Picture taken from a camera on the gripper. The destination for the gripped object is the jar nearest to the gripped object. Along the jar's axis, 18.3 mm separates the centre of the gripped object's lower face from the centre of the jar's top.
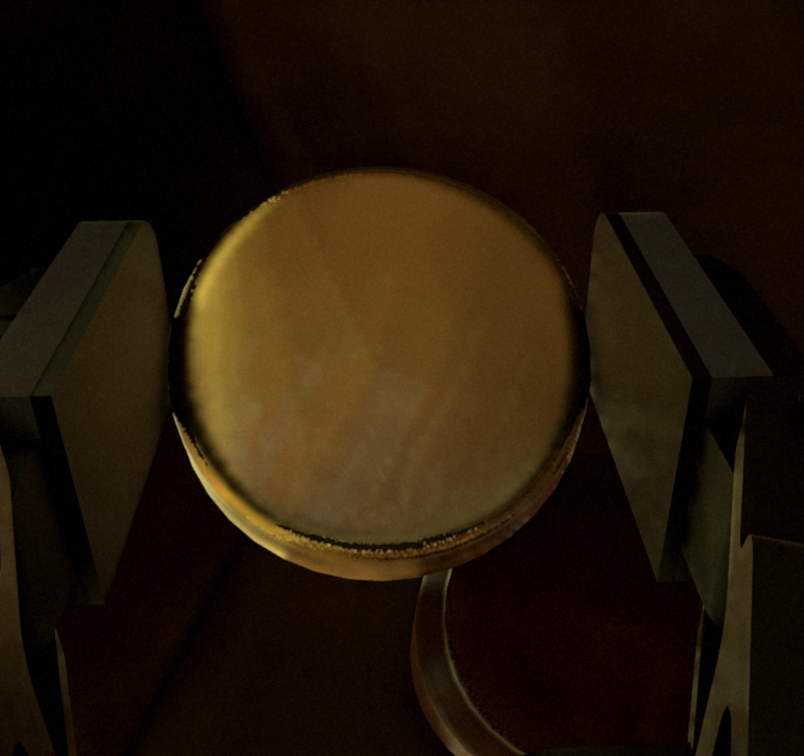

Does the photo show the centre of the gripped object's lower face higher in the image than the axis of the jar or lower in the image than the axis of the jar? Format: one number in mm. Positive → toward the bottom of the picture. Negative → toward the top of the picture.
-25.5

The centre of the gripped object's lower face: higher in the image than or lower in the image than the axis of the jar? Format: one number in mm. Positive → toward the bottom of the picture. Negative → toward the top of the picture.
-25.5

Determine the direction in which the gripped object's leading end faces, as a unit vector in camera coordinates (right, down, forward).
[-0.05, 0.34, 0.94]

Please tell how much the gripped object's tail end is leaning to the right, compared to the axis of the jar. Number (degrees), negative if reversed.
0

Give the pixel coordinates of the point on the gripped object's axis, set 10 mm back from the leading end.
(381, 347)

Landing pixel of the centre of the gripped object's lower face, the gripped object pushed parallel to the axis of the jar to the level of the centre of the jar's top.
(384, 423)

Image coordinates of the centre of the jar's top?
(606, 605)

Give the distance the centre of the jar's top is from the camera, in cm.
13.5 cm

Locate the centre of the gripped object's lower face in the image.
(383, 376)
